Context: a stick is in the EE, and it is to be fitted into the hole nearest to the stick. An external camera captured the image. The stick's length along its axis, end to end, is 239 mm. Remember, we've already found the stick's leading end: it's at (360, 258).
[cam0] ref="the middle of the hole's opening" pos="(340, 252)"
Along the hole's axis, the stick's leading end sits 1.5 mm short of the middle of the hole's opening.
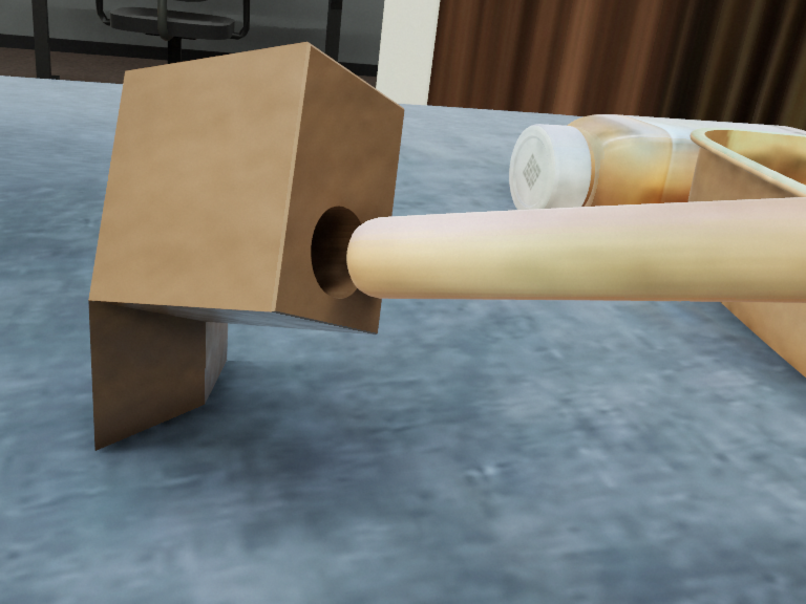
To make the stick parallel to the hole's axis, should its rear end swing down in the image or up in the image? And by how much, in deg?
1 degree down
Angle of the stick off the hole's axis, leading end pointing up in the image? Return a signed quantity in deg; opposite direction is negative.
-1
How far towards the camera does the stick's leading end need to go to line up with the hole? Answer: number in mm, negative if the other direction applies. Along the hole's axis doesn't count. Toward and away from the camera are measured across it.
4
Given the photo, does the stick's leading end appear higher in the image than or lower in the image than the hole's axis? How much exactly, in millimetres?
1 mm lower
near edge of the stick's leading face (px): (340, 258)
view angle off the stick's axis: 56 degrees
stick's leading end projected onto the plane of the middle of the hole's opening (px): (354, 258)
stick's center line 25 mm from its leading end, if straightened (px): (479, 260)
